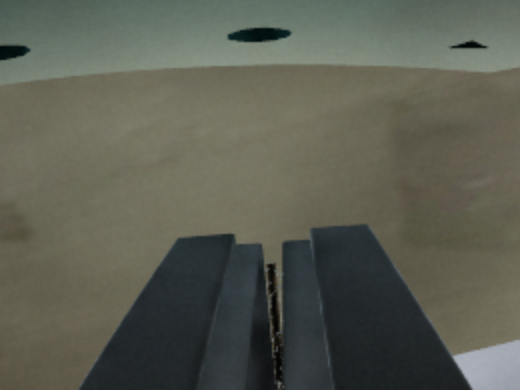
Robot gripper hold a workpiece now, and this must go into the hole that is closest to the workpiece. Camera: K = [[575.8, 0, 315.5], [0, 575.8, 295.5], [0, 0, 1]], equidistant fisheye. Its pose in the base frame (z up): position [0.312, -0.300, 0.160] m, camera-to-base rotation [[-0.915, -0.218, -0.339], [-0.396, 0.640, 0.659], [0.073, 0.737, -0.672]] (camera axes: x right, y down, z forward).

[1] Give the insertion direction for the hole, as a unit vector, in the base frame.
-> [0.35, -0.75, -0.57]
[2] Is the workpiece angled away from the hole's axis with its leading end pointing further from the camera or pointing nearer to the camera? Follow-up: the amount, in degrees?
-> further, 3 degrees
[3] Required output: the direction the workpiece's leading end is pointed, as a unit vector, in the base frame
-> [0.34, -0.72, -0.61]
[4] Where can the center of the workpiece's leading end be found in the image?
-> [271, 262]
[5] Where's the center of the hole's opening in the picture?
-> [259, 35]
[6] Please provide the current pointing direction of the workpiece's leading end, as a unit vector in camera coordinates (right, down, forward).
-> [-0.07, -0.98, -0.18]
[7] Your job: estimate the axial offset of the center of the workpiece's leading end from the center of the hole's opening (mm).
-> 26 mm
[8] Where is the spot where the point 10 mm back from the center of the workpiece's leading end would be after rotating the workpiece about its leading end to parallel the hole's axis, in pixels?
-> [277, 344]
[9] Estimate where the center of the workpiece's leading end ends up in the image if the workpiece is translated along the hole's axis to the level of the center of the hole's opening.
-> [255, 35]
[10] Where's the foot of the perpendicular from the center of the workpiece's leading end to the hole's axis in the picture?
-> [274, 262]
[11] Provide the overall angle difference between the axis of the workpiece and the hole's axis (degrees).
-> 3 degrees
